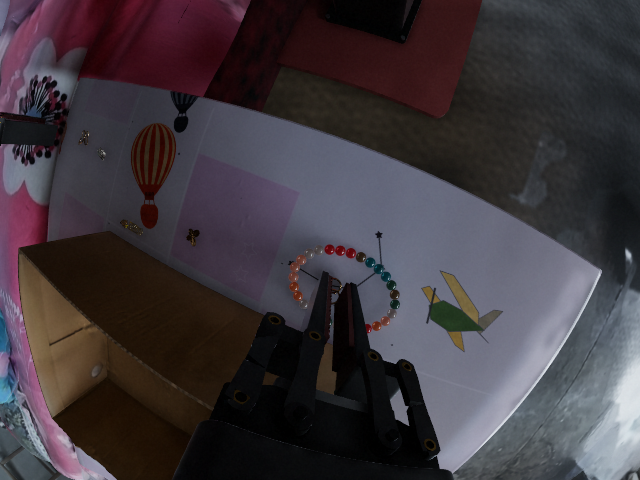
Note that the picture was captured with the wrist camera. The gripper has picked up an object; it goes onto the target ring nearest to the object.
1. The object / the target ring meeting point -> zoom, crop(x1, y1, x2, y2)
crop(290, 240, 390, 340)
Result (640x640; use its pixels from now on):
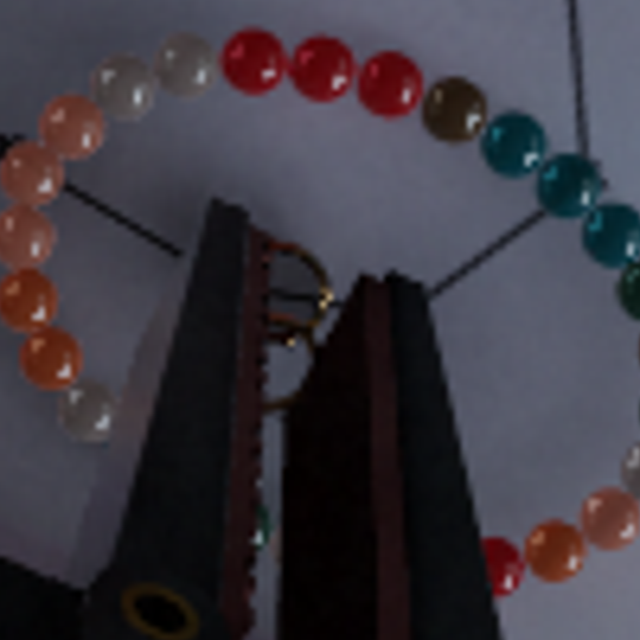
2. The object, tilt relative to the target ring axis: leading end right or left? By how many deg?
Can't tell exactly from this view: somewhere between 35° left and 8° right. A closer look or another angle would help.
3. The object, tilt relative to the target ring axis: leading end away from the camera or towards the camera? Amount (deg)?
Hard to tell from this view: probably between 21° towards and 22° away. I'd look again from closer, or from another side.
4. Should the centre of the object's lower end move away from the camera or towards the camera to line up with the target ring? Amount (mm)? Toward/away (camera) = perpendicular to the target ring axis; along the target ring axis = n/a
towards, 3 mm
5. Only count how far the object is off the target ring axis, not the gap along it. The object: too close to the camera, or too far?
Too far
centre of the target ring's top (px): [277, 298]
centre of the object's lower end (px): [262, 357]
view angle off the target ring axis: 19°
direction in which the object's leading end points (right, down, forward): [0.04, -0.29, 0.96]
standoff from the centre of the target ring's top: 11 mm
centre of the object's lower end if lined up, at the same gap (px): [264, 329]
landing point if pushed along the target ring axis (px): [274, 326]
